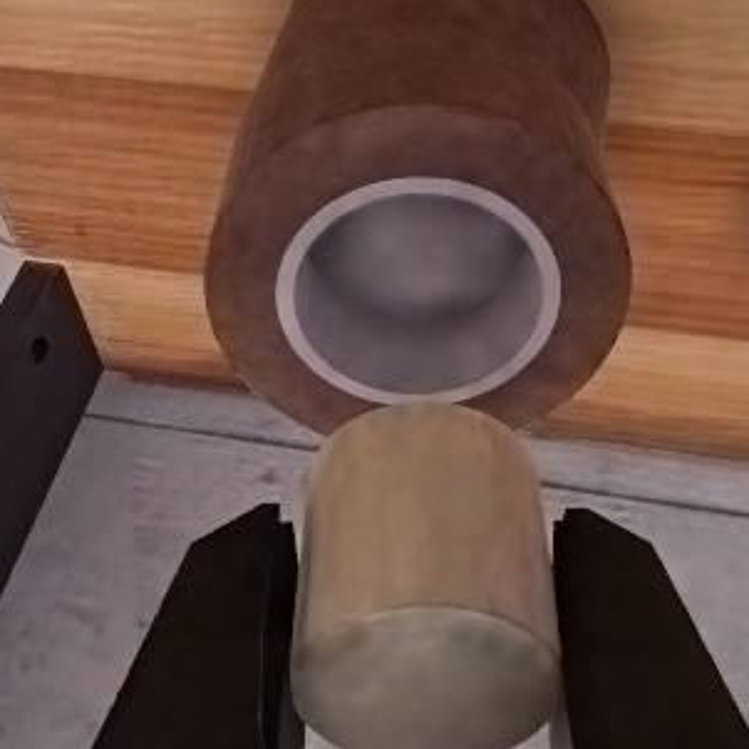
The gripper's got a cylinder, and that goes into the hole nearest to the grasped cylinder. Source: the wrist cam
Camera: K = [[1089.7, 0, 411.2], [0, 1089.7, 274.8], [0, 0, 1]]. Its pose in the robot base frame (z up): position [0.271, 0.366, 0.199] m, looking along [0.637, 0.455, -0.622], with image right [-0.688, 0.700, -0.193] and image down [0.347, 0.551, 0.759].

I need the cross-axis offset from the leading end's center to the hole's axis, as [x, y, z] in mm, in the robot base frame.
[-7.1, -7.8, -2.8]
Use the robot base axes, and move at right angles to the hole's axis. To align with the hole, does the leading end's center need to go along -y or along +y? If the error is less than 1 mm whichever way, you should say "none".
-y
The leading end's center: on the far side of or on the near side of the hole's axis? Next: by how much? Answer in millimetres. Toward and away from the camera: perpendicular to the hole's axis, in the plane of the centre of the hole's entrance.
Far side, 10.9 mm
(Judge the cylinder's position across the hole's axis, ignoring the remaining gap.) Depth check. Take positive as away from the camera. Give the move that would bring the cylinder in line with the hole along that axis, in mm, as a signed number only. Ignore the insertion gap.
-10.9
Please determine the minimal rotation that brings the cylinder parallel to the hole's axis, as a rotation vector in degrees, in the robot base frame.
[-1, 0, 0]
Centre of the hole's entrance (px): x=418, y=300
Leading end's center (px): x=423, y=483
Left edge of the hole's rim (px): x=293, y=305
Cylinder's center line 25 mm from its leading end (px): x=426, y=654
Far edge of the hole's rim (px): x=422, y=394
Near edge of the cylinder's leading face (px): x=419, y=397
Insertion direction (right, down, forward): [-0.02, -0.58, 0.82]
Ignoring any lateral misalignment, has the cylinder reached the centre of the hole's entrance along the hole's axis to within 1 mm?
No
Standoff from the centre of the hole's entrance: 23.9 mm
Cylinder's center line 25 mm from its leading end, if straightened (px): x=429, y=655
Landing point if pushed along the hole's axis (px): x=418, y=361
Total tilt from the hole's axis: 0.8 degrees
